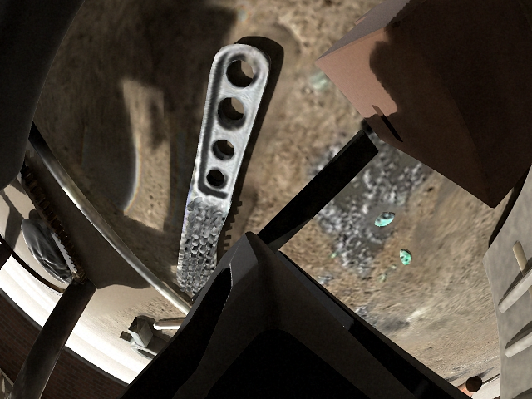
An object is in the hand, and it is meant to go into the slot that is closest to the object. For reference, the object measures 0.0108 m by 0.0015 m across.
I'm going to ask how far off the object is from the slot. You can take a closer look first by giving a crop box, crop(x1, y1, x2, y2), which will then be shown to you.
crop(250, 90, 440, 280)
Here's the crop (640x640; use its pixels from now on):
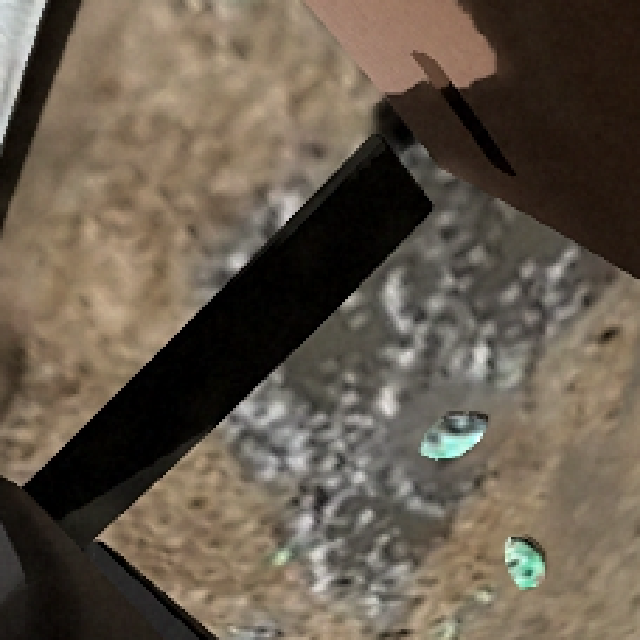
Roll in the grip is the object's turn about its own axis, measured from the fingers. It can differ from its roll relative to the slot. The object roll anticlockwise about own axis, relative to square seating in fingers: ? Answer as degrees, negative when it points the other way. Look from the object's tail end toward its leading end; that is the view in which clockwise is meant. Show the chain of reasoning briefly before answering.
Across its leading end, its midline runs from [377, 131] to [433, 206]
Square in the fingers, that would run from [369, 127] to [441, 211]
So it's rolled about 15° clockwise
Answer: -15
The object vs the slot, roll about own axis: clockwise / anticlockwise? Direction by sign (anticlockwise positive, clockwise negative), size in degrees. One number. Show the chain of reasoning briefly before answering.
Across its leading end, its midline runs from [377, 131] to [433, 206]
Matched to the slot, that would run from [369, 127] to [442, 211]
So it's rolled about 16° clockwise
Answer: -16
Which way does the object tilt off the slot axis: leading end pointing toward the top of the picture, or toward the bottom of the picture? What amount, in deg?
3 deg up
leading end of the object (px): [407, 170]
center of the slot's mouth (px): [465, 114]
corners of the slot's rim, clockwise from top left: [407, 49], [431, 54], [520, 180], [493, 167]
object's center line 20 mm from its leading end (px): [251, 329]
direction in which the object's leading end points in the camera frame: [0.66, -0.69, -0.29]
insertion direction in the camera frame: [0.70, -0.65, -0.30]
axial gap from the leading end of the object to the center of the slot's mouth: 7.6 mm
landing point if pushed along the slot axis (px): [466, 115]
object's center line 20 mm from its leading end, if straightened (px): [242, 319]
